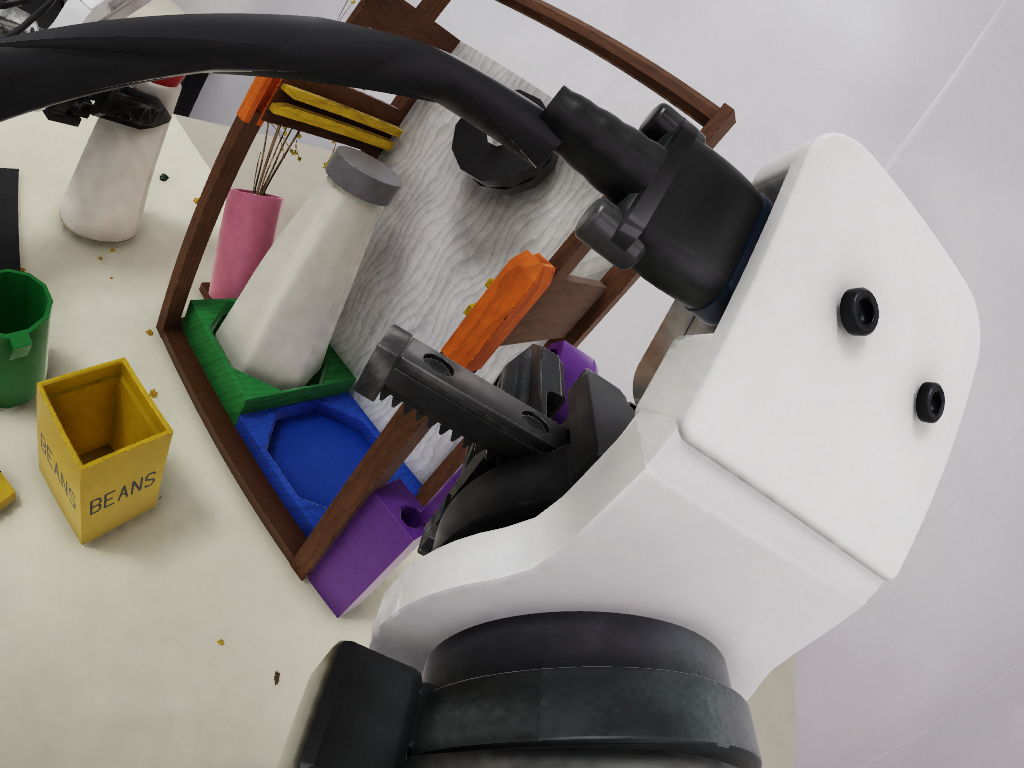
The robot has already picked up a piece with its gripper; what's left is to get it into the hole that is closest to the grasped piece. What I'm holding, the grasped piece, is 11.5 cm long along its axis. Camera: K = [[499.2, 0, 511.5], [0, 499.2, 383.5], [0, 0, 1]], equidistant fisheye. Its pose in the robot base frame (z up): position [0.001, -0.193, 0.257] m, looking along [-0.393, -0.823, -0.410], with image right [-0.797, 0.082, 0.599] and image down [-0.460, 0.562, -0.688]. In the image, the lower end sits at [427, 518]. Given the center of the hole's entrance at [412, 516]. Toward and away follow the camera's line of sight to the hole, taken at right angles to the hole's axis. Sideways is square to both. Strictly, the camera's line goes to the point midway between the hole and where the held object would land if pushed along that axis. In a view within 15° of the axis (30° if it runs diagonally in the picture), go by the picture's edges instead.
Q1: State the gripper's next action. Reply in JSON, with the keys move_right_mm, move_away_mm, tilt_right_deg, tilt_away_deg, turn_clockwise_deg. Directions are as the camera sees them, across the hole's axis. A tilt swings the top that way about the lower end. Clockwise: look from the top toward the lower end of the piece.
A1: {"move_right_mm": -5.8, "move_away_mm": -2.8, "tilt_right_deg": 0, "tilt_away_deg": 13, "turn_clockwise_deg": 0}

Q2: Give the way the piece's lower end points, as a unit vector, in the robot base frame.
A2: [-0.11, -0.19, -0.97]

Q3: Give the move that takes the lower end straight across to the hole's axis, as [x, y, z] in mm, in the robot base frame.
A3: [6.4, -0.3, 0.0]

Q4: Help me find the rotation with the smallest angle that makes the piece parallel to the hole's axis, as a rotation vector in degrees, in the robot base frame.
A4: [11, -6, 0]
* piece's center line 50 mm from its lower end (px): [477, 465]
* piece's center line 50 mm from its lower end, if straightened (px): [489, 452]
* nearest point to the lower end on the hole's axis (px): [415, 513]
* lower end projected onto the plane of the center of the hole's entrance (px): [424, 521]
